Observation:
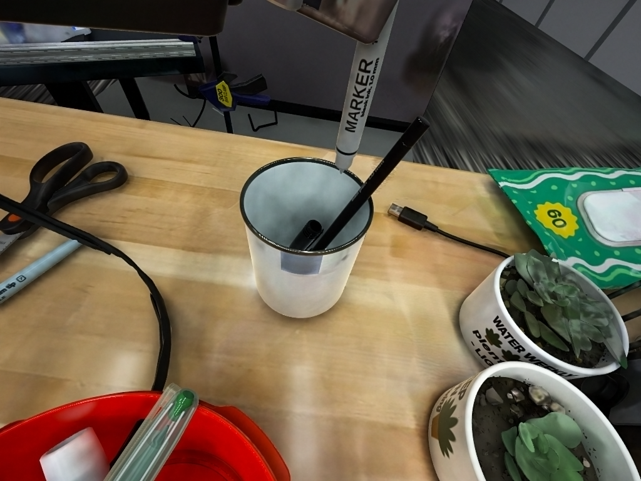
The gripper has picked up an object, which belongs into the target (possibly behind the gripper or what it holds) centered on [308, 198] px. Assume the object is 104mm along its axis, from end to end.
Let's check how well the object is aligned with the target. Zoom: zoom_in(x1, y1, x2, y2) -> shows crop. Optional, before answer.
zoom_in(220, 70, 550, 400)
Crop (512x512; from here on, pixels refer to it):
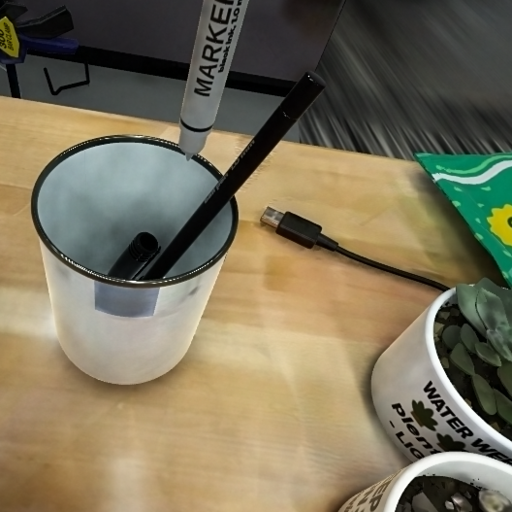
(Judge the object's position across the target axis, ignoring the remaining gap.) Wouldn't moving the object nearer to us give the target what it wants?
Yes
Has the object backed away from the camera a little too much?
Yes
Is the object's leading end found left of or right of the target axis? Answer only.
Right
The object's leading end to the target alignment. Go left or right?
Left
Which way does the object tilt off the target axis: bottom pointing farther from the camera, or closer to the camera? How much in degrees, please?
5 degrees farther
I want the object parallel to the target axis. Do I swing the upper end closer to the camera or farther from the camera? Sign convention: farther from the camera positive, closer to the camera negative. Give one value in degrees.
5
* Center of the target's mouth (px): (137, 198)
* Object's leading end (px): (187, 160)
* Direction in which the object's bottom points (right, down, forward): [-0.11, 0.51, 0.85]
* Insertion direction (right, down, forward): [-0.10, 0.59, 0.80]
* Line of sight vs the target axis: 45 degrees
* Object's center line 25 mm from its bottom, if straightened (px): (201, 93)
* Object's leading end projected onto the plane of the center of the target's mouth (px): (181, 191)
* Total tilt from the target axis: 6 degrees
